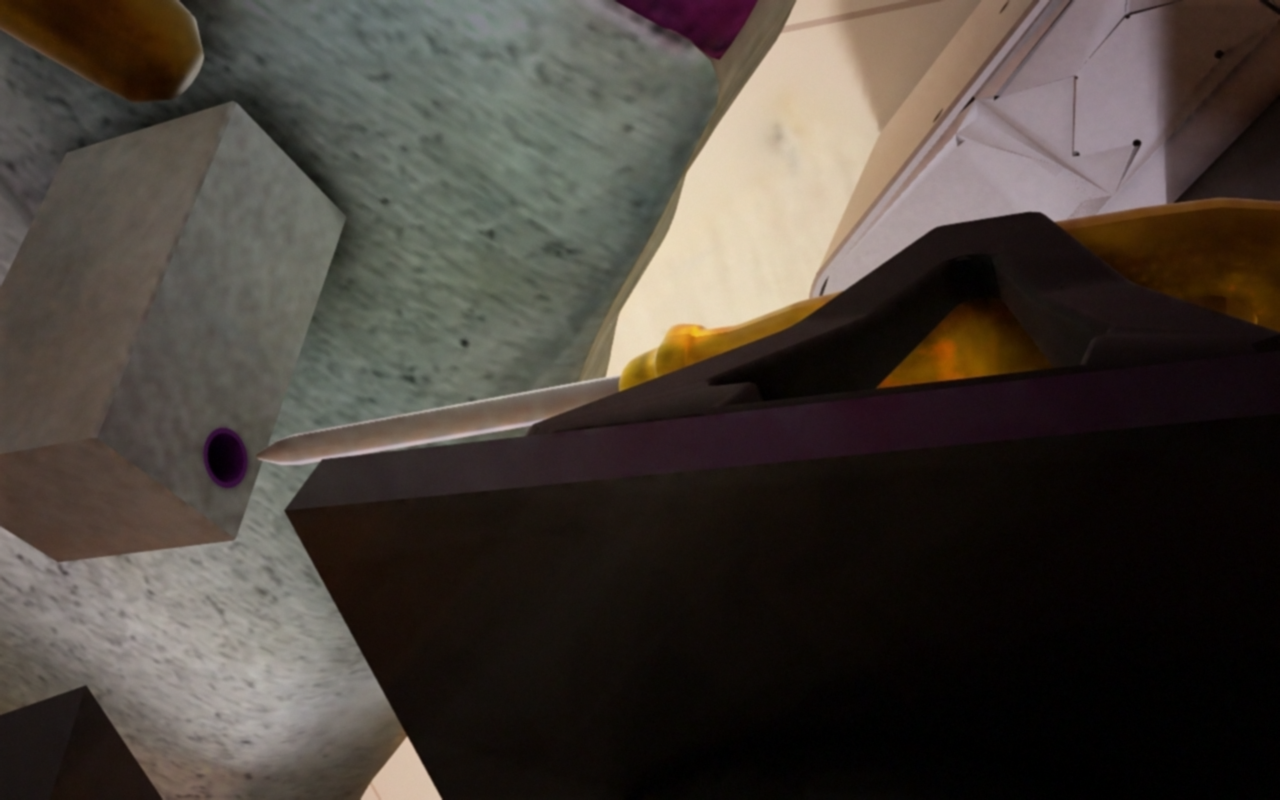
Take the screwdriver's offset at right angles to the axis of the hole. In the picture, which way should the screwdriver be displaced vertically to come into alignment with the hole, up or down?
Up

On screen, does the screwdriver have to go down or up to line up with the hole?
Up

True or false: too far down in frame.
True

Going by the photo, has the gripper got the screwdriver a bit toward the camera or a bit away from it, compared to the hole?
A bit toward the camera, 5.0 mm.
